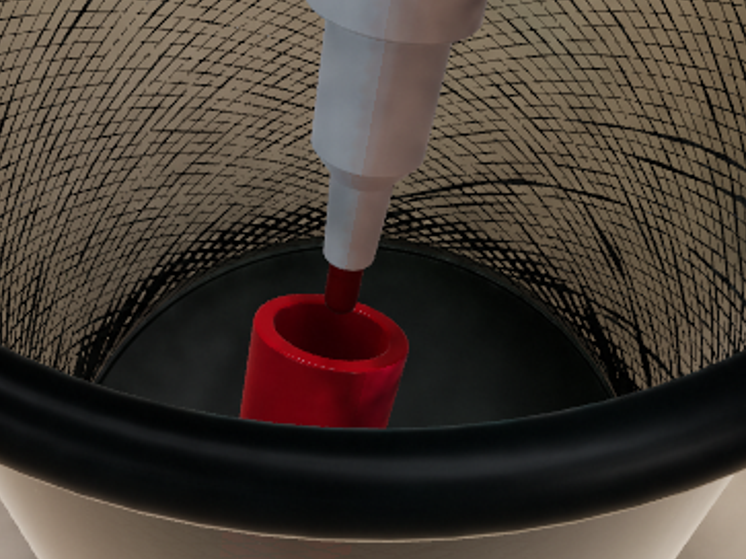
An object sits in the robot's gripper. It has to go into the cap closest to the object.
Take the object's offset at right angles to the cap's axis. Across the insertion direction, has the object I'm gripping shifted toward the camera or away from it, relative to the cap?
It has shifted away from the camera.

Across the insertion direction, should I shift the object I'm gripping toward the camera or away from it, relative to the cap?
I should shift it toward the camera.

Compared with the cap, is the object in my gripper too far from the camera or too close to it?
It's too far from the camera.

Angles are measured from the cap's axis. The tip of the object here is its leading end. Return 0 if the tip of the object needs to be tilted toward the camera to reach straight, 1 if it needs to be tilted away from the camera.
0

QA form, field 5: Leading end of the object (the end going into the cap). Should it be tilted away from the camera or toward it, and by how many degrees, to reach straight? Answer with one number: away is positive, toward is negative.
-12°

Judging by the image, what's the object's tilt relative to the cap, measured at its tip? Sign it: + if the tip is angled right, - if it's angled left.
2°
